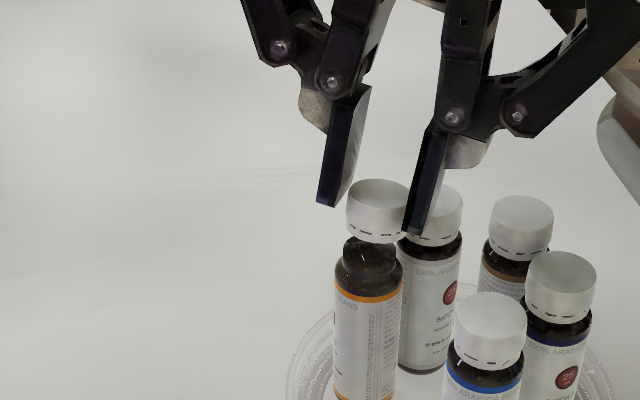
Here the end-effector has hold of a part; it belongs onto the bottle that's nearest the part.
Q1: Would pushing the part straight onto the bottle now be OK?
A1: No. Tilt the part's upper end 4° left and 8° towards the camera, pivoting on its bottom. Move the part 2 mm left and 1 mm towards the camera. Then slide it straight on.
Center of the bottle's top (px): (369, 249)
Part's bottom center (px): (376, 227)
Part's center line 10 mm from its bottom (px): (379, 201)
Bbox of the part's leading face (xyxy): [345, 212, 406, 243]
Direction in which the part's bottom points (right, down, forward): [-0.08, 0.88, 0.48]
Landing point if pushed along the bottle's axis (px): (375, 247)
